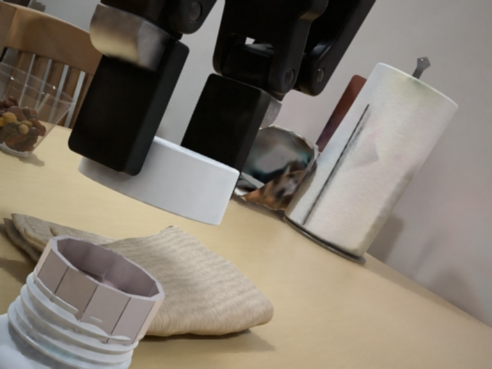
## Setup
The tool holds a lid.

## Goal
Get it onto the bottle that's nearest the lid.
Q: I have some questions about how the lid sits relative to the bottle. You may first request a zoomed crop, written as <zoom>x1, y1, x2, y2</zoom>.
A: <zoom>0, 109, 260, 369</zoom>
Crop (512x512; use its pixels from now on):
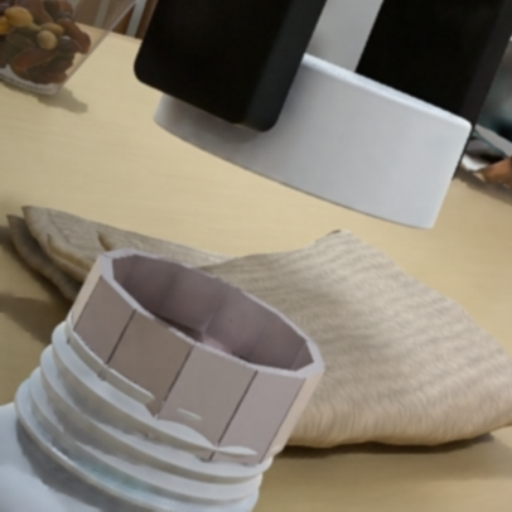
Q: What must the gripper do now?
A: Tilt the lid's back end 6° right and 5° to the near side, pivoting on its bottom. Move the lid 1 mm left and 4 mm to the far side. Then push it straight on.
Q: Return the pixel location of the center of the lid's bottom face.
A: (293, 173)
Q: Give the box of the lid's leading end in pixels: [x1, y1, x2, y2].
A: [152, 117, 432, 230]
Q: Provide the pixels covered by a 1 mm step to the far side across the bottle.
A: 1.9
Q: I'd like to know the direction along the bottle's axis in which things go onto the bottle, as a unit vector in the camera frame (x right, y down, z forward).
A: [-0.47, 0.87, 0.11]
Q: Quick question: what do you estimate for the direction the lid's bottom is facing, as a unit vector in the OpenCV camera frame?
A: [-0.37, 0.93, 0.03]
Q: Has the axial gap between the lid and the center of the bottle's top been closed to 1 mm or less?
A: No
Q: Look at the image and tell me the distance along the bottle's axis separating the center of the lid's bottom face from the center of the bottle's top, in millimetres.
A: 25 mm
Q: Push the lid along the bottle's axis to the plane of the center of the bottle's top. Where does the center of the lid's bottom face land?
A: (217, 319)
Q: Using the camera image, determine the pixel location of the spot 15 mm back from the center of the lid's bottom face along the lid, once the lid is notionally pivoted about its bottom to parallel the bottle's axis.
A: (340, 84)
